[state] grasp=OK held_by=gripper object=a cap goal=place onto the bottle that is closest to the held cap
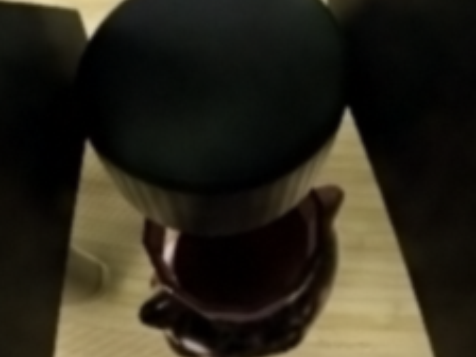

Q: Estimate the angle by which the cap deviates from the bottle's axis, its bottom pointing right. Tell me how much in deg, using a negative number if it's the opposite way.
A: -0.4

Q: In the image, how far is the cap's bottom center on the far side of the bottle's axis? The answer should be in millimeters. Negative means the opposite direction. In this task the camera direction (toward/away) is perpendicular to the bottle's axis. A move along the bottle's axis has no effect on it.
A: 12.7

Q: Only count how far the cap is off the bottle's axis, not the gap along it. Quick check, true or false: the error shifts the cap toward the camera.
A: False
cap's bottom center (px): (216, 121)
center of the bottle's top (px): (232, 224)
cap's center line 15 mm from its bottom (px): (210, 74)
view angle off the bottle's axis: 15.3°
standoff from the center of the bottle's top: 17.5 mm
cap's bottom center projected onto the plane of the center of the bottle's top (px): (222, 162)
